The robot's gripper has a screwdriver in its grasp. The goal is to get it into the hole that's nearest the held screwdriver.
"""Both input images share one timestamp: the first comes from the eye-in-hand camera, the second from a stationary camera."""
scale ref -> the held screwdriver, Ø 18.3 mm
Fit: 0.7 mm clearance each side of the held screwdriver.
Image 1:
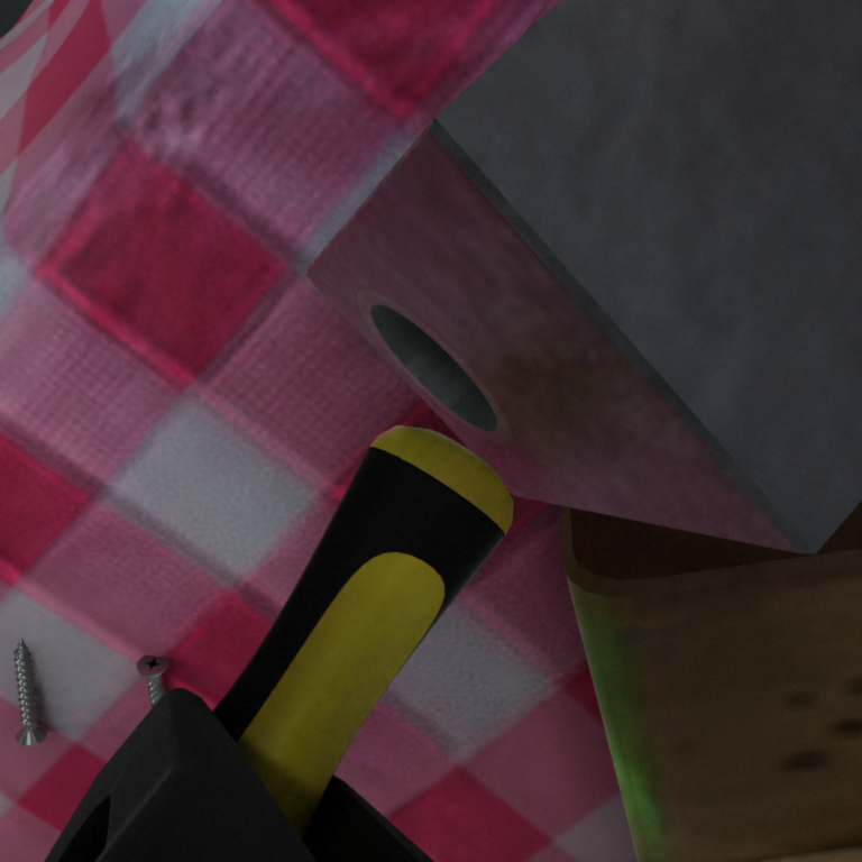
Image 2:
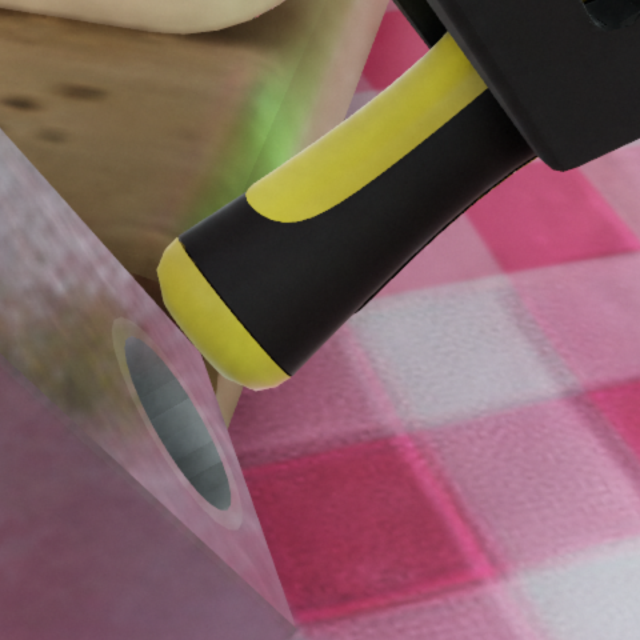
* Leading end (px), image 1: (460, 454)
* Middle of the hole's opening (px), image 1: (433, 369)
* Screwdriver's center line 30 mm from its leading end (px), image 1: (312, 682)
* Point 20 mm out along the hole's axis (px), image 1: (306, 495)
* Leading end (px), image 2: (195, 339)
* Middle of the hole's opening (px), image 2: (179, 423)
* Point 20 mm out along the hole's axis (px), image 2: (353, 324)
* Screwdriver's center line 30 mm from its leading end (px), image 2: (425, 150)
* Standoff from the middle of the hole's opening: 0.0044 m
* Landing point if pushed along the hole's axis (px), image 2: (160, 360)
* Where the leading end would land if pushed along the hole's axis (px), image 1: (486, 428)

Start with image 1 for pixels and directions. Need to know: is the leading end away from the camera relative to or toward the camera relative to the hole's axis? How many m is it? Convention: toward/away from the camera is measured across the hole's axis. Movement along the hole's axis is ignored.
Away, 0.0021 m

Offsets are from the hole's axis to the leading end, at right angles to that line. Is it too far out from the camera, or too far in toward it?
Too far out from the camera, 2.1 mm.

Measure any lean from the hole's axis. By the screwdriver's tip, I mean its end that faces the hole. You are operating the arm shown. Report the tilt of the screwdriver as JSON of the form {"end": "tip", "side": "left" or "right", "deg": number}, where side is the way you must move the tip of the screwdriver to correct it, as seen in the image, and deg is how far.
{"end": "tip", "side": "right", "deg": 11}

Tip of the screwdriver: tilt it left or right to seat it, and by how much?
Right by 11°
